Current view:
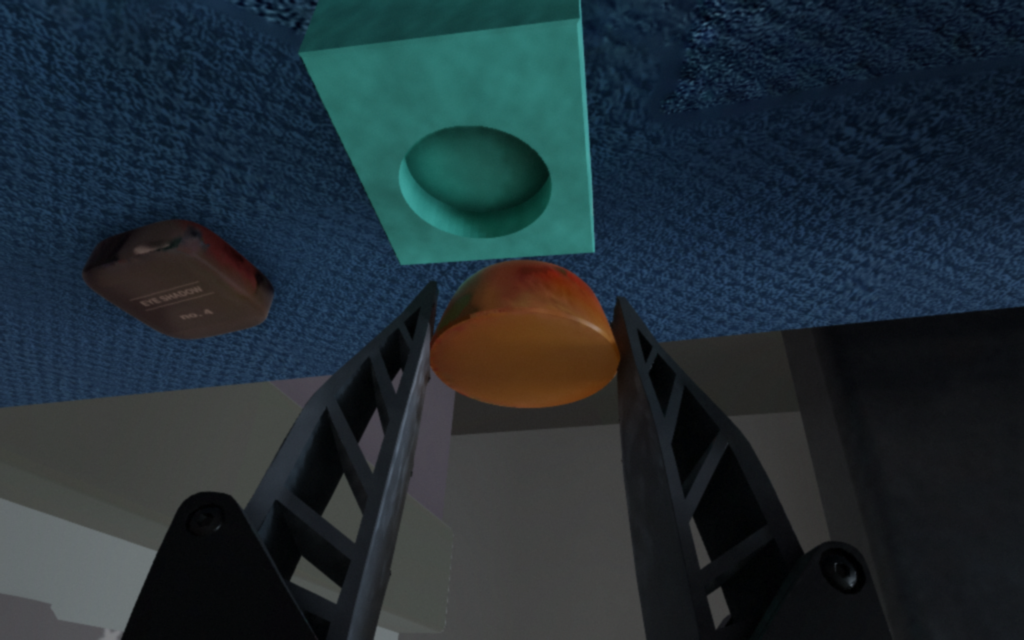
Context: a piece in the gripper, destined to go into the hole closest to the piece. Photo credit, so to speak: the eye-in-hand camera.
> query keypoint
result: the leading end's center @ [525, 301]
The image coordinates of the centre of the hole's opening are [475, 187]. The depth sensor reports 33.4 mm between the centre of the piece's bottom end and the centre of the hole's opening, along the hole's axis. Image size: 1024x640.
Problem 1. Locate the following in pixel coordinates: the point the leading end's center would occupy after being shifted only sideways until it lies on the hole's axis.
[464, 294]
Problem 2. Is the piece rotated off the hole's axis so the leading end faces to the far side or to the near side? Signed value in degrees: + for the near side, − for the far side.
-1
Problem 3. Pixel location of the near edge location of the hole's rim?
[476, 125]
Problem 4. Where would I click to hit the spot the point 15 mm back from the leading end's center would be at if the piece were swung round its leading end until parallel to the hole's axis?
[523, 359]
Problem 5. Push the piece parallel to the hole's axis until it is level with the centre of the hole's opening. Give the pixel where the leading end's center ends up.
[529, 194]
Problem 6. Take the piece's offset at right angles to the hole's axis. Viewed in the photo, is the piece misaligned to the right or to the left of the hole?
Right
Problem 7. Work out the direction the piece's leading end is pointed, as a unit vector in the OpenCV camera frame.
[0.04, -0.82, 0.57]
